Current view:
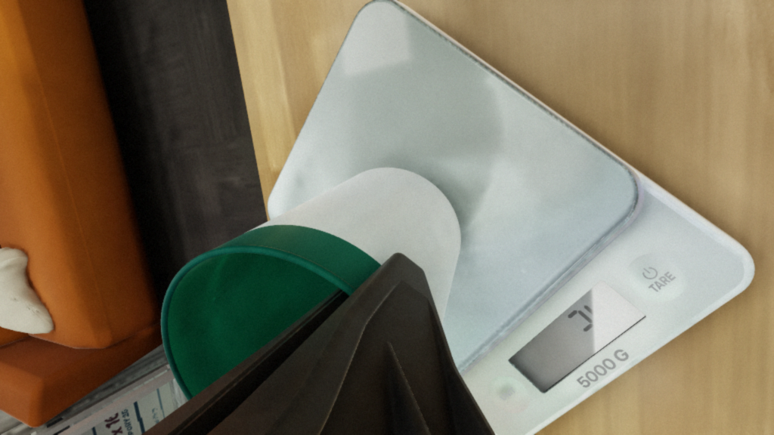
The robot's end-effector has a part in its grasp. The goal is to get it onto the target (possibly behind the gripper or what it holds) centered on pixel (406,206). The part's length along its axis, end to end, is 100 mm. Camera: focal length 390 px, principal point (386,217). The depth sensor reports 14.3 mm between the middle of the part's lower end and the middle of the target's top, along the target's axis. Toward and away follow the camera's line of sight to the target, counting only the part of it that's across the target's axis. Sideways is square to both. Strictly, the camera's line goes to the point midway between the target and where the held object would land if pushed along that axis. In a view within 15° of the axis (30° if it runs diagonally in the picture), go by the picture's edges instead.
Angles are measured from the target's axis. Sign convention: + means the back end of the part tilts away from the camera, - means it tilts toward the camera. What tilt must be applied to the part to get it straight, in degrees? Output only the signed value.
+6
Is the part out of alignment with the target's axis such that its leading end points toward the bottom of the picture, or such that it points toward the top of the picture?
up
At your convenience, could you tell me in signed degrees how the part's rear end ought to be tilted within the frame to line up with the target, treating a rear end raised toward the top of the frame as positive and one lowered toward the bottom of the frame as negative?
+11°
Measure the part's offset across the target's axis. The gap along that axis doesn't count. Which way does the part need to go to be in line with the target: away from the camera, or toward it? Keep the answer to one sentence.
It needs to go toward the camera.
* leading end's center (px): (393,233)
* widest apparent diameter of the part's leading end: 135 px
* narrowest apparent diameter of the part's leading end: 119 px
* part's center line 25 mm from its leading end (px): (375,255)
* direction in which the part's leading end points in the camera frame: [0.31, -0.34, 0.89]
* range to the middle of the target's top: 19.9 cm
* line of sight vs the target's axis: 29 degrees
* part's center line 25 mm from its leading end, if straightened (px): (365,247)
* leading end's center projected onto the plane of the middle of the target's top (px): (406,226)
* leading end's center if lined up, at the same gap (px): (393,211)
